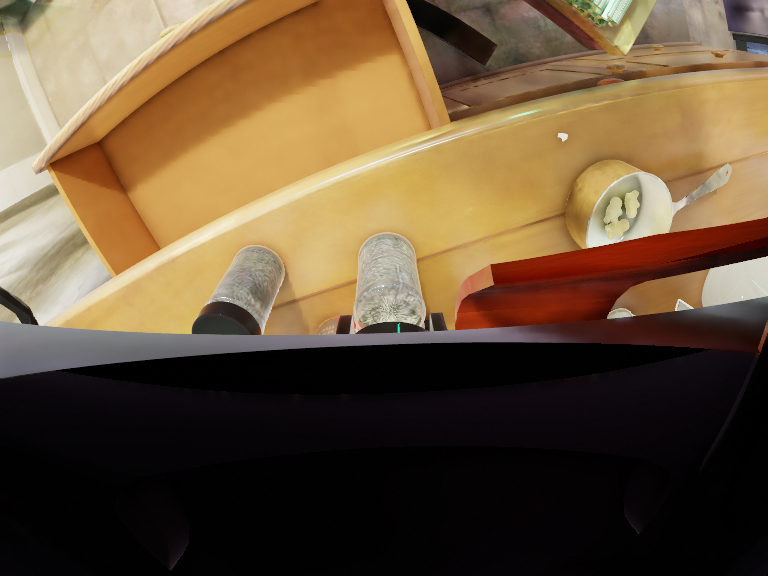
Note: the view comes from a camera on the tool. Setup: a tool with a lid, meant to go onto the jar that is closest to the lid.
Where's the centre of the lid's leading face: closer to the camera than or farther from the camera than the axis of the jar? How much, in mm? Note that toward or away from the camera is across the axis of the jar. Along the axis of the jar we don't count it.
Closer, 4.7 mm
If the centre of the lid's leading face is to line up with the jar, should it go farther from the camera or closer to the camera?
Farther
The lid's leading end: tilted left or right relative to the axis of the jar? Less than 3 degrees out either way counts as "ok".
ok
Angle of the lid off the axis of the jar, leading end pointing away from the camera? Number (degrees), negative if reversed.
-15
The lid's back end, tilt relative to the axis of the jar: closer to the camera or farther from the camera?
Farther
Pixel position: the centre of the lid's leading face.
(391, 345)
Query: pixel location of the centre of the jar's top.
(389, 316)
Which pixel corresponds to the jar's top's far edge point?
(390, 342)
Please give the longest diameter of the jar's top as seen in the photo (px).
72 px
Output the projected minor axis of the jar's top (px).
56 px
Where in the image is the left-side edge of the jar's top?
(353, 317)
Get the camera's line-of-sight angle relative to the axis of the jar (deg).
38 degrees
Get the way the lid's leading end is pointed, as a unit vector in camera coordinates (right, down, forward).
[-0.01, -0.75, 0.66]
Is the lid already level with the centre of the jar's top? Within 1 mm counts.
No
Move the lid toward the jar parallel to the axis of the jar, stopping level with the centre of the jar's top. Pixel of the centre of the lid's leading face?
(390, 309)
